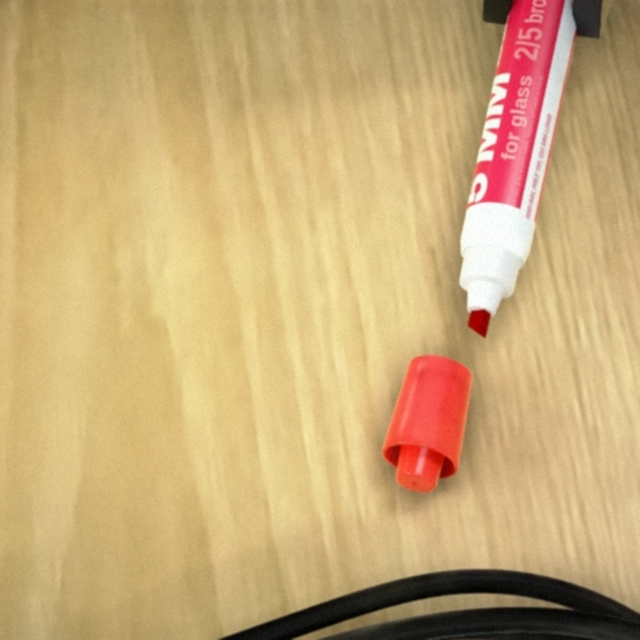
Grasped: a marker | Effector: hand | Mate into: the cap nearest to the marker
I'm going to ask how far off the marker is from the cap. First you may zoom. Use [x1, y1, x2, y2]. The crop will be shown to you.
[360, 210, 570, 420]
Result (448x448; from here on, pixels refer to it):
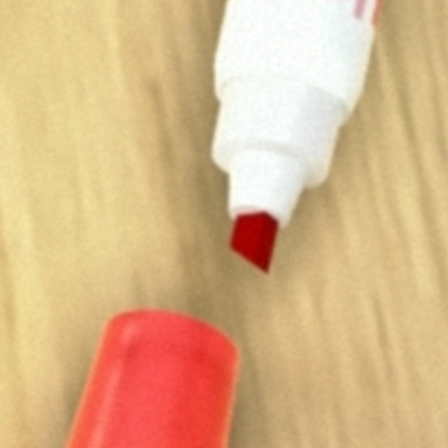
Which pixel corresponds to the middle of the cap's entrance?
(172, 341)
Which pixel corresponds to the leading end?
(252, 271)
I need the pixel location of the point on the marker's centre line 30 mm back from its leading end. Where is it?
(304, 25)
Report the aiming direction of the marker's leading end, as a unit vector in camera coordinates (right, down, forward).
[-0.22, 0.90, -0.37]
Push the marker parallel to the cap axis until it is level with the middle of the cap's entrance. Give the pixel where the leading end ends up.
(240, 324)
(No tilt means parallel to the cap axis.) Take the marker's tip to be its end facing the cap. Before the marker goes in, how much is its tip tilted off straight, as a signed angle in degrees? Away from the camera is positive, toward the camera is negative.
+3°
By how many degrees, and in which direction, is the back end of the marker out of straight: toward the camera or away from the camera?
3°, toward the camera
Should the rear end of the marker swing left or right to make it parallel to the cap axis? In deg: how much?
0 degrees
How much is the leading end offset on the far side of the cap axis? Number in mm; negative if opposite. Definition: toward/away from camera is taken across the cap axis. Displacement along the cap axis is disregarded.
-8.3
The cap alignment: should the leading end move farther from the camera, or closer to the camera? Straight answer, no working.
Farther
